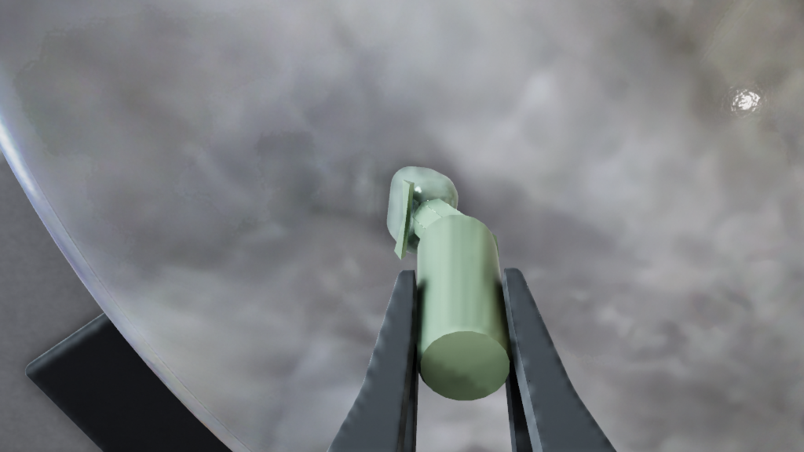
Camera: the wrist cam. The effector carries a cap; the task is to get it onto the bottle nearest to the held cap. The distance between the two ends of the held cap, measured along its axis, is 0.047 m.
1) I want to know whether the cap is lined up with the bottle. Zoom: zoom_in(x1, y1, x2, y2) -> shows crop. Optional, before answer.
zoom_in(310, 100, 630, 420)
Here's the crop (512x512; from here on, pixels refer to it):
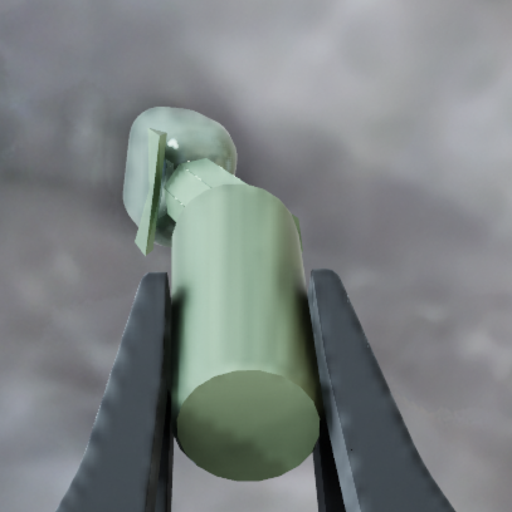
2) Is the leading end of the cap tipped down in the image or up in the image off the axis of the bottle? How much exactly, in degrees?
Up, 14°
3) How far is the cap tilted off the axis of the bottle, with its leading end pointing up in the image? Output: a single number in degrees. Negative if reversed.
14
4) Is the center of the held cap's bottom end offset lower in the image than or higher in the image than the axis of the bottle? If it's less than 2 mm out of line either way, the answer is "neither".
Higher
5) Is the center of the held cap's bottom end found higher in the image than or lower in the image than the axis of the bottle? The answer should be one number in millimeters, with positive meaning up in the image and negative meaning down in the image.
3.4
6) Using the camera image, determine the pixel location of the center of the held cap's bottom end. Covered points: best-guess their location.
(234, 238)
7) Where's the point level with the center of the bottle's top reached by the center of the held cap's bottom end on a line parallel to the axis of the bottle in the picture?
(222, 227)
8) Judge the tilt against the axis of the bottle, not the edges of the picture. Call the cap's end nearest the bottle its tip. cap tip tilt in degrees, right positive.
14
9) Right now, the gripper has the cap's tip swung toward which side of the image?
Right
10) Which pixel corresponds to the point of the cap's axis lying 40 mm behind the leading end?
(245, 391)
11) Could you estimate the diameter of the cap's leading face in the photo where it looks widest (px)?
124 px
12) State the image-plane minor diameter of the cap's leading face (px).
108 px
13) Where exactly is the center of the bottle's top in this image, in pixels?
(260, 244)
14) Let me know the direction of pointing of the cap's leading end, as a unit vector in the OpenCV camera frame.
[0.05, -0.45, 0.89]
